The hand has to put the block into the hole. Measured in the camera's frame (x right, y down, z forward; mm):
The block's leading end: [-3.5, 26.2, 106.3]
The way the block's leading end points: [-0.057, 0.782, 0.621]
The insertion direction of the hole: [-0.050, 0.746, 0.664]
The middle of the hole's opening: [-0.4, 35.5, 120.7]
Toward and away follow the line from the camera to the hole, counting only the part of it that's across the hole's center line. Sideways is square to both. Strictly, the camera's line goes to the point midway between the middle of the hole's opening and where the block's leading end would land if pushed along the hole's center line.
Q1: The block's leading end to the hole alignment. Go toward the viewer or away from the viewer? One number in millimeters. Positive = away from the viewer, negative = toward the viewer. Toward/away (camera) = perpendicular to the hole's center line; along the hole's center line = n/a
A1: 4.8
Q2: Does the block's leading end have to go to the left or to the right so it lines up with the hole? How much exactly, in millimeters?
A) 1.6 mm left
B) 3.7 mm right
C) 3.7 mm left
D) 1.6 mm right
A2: B
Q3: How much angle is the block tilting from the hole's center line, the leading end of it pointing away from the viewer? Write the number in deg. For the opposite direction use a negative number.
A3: -3
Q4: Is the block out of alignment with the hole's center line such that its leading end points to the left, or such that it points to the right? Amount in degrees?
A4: 0 deg
